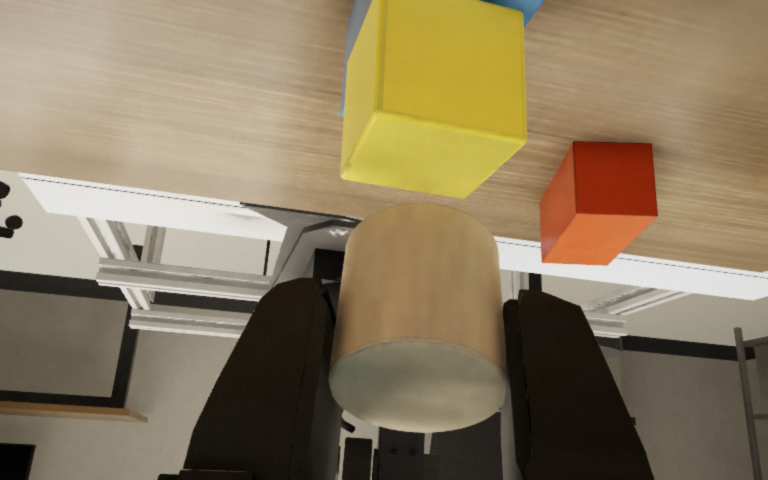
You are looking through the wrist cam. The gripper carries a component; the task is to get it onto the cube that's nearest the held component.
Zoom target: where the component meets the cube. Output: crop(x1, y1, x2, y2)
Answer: crop(180, 40, 620, 480)
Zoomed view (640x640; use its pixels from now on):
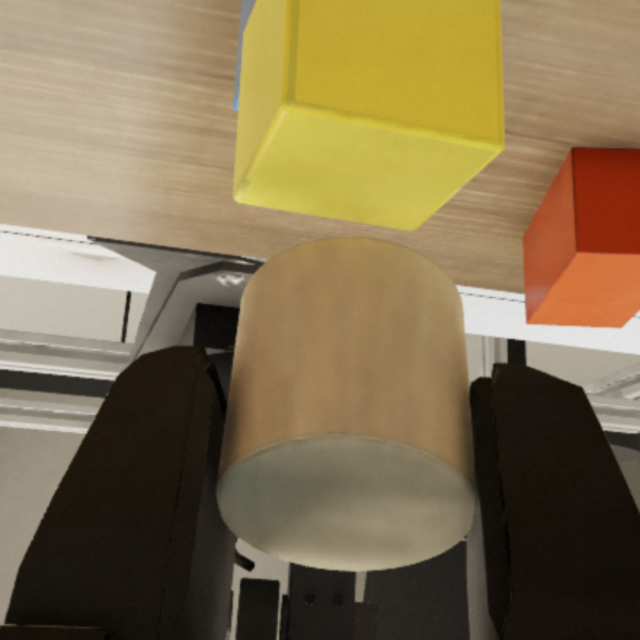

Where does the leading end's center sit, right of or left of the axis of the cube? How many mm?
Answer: 0 mm

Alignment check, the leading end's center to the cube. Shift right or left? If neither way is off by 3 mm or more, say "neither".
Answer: neither

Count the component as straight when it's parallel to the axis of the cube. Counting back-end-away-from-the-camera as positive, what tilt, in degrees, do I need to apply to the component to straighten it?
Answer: 24 degrees

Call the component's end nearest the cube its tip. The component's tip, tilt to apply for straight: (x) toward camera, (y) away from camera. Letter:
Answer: x

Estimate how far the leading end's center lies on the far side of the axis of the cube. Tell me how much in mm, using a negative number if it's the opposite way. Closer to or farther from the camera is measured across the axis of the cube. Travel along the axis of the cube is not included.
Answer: 7

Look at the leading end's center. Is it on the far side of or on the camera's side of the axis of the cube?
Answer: Far side

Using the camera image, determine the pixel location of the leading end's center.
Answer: (351, 314)

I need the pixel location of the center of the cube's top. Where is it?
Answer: (358, 178)

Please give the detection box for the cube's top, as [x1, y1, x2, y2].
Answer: [229, 105, 510, 234]

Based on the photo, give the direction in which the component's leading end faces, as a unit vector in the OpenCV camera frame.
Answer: [0.07, -0.73, 0.68]

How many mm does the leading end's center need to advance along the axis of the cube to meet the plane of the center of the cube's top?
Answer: 17 mm

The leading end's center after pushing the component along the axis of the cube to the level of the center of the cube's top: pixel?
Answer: (354, 199)

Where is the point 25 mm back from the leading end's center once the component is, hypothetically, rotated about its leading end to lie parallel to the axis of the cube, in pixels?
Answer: (345, 502)

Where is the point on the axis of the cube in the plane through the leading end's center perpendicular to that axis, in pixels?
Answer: (355, 299)
